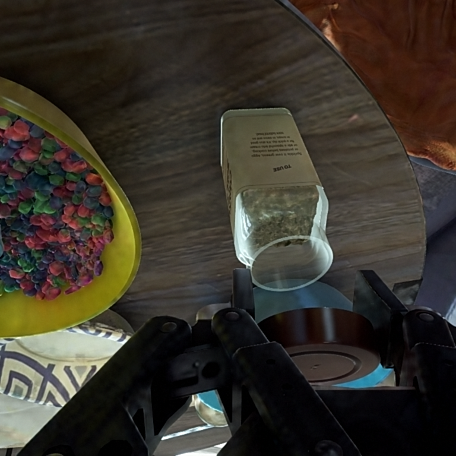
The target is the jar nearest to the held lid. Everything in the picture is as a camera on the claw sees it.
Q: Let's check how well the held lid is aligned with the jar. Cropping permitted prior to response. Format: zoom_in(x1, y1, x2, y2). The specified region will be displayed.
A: zoom_in(226, 160, 456, 390)
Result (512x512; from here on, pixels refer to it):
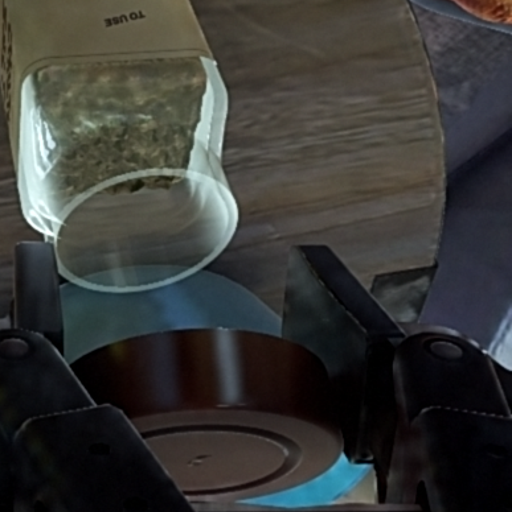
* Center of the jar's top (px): [142, 234]
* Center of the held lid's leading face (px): [188, 388]
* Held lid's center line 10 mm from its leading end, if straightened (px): [204, 445]
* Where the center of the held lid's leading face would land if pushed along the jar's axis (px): [138, 215]

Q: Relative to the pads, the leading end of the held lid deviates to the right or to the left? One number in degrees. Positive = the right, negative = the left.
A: 0

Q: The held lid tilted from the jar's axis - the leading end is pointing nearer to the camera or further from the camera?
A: Nearer

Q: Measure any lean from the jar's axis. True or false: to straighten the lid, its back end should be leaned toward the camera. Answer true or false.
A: true

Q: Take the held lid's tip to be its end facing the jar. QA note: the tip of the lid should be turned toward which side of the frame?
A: Left

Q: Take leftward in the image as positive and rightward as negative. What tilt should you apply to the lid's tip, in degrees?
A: 9°

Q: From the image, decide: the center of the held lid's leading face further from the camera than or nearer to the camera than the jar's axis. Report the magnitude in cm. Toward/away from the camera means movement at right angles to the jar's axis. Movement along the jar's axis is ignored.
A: 0.61 cm nearer

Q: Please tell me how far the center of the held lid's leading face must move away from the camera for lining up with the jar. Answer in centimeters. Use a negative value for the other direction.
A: 0.61
